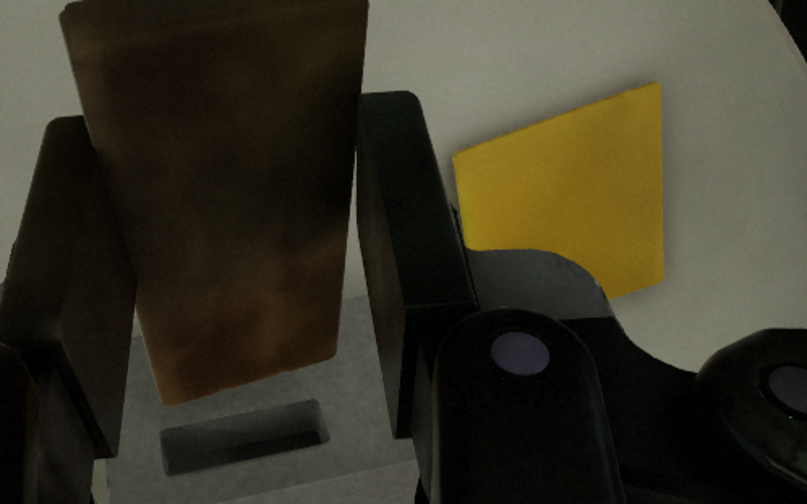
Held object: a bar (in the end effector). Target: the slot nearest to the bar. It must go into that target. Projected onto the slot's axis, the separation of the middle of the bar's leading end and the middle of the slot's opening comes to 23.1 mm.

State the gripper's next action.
Swing the bar's rear end 3.5 degrees to the far side, pivoting on its leading end. Roll it 6.8 degrees clockwise, as seen from its rear end. Shift the bar 1.7 mm left. Then push it straight in.
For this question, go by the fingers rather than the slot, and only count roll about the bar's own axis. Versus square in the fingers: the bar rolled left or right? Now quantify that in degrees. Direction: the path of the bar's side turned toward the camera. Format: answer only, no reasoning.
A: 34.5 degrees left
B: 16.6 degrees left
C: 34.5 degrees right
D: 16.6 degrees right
D
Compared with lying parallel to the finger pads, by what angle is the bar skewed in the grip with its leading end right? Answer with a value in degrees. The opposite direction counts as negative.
-3.0
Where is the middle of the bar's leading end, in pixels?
(244, 363)
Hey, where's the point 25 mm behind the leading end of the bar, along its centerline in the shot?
(237, 269)
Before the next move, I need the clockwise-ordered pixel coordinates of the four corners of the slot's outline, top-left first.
(158, 430), (317, 398), (331, 442), (164, 477)
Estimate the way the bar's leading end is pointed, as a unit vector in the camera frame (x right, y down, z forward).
[-0.01, 0.62, 0.79]
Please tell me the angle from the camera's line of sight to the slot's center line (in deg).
32.9
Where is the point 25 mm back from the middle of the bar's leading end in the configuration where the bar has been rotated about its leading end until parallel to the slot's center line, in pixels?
(234, 262)
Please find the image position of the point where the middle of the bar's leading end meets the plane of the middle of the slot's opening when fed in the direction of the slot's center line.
(252, 433)
